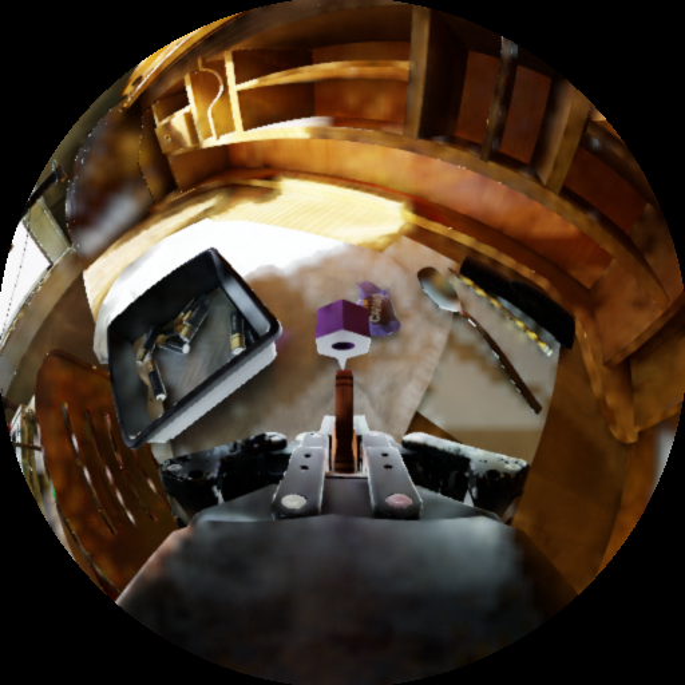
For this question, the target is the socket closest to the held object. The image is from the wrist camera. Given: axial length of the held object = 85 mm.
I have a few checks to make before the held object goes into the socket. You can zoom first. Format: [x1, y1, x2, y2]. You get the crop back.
[270, 300, 410, 440]
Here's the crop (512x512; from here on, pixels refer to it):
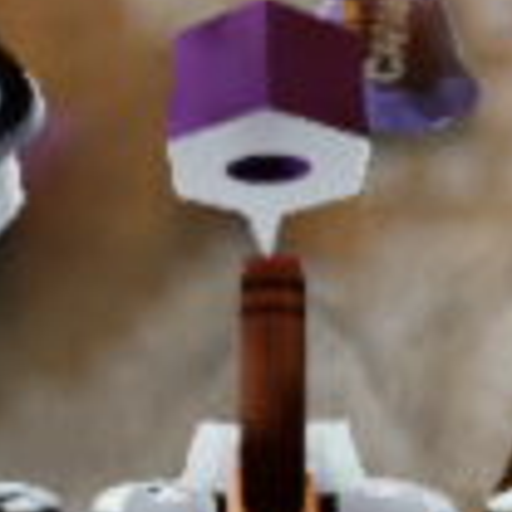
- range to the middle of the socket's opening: 17.5 cm
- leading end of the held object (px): (272, 260)
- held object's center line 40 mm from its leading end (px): (272, 467)
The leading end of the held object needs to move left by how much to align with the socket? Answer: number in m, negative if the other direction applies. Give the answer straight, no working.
0.0003
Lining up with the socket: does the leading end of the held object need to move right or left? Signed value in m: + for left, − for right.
0.0003
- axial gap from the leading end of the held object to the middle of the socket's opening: 0.0189 m
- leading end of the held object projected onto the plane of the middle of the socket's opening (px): (270, 176)
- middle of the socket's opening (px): (268, 169)
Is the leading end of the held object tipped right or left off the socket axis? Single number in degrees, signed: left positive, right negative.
-1.1
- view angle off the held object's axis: 69.8°
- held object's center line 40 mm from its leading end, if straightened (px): (277, 464)
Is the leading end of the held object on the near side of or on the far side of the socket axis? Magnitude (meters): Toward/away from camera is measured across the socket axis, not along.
far side, 0.0027 m
